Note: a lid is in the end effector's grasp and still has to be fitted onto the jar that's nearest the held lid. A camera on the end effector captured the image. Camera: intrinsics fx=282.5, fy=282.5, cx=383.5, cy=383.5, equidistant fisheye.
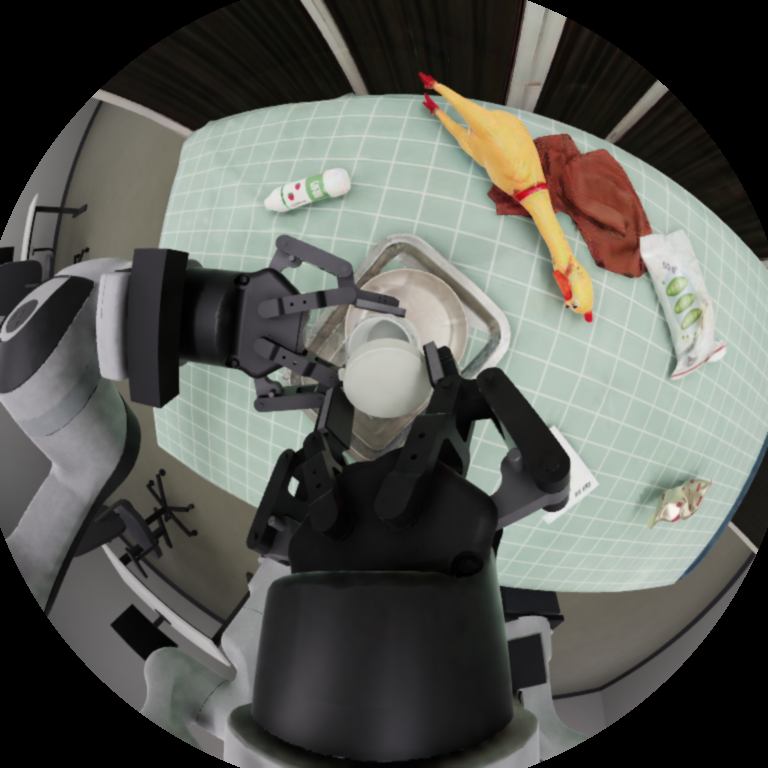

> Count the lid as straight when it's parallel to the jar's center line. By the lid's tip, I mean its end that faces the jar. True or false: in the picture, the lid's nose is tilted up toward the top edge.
True

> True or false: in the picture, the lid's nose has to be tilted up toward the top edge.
False

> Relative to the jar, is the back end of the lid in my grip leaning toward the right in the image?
Yes

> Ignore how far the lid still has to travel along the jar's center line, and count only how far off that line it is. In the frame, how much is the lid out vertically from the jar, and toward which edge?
13.5 mm, toward the bottom edge

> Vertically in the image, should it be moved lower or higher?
Higher

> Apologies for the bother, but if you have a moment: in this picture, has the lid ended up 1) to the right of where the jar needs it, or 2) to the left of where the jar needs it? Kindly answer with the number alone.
1
